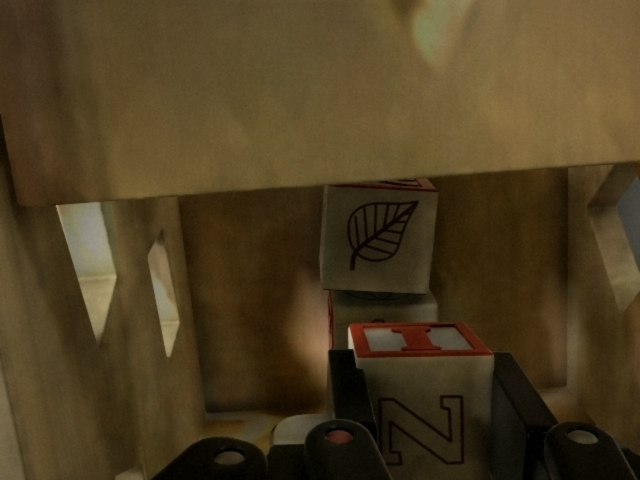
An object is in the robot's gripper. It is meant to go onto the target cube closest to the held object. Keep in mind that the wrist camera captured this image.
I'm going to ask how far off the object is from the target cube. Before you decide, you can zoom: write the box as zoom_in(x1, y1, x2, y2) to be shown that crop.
zoom_in(230, 180, 530, 480)
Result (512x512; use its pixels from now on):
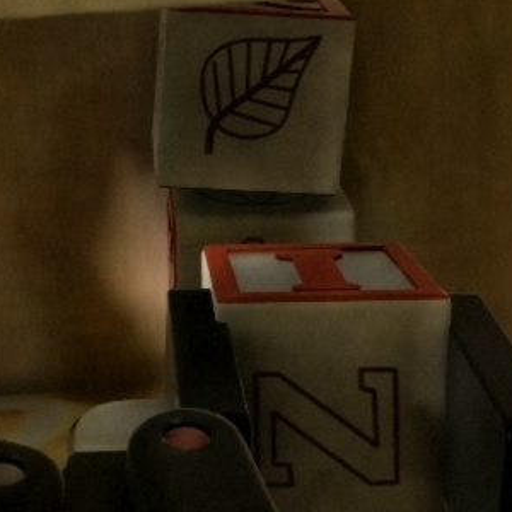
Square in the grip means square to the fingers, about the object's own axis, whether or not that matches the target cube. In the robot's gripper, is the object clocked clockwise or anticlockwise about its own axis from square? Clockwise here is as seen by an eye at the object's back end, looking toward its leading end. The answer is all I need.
anticlockwise
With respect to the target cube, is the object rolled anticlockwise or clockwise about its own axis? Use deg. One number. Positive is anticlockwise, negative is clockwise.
-1
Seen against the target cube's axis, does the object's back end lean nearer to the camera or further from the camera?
nearer
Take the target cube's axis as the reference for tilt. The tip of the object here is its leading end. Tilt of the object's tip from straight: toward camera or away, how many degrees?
Away, 7°
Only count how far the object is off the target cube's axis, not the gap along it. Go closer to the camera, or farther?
Farther.
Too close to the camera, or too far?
Too close.
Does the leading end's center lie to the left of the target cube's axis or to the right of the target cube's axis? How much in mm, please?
3.6 mm right
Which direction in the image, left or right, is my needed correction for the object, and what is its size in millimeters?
Left, 3.6 mm
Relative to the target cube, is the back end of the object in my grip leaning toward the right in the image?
Yes
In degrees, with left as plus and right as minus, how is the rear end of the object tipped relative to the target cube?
-2°
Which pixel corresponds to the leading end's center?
(301,343)
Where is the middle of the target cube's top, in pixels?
(265,299)
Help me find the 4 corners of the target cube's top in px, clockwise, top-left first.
(171,216), (358,211), (355,378), (175,384)
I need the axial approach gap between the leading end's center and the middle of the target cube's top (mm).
23.2
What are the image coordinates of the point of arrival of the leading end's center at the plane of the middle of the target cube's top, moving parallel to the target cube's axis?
(283,282)
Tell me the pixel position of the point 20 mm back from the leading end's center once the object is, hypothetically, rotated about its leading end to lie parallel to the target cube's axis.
(320,408)
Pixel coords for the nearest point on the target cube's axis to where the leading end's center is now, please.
(281,361)
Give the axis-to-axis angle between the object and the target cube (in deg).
7
